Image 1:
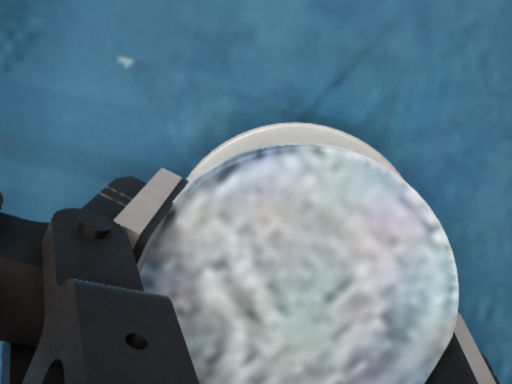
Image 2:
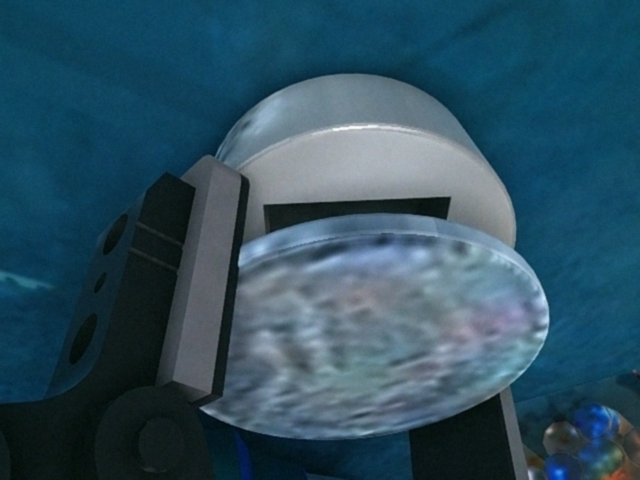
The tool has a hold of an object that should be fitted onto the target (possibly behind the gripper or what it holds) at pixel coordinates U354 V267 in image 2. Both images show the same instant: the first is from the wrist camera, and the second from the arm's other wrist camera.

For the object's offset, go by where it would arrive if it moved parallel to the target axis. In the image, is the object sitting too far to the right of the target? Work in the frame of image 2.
No
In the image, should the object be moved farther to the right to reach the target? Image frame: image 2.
Yes
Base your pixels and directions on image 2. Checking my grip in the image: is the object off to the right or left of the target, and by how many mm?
Left, 1.9 mm
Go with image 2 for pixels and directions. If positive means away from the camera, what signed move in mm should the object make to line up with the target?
-5.5 mm
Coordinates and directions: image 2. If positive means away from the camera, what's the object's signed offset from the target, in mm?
+5.5 mm
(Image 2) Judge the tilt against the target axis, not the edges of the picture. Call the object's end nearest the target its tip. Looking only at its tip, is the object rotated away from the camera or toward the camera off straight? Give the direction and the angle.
Toward the camera, 6°
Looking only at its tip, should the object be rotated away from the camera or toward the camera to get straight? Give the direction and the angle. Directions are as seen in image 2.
Away from the camera, 6°
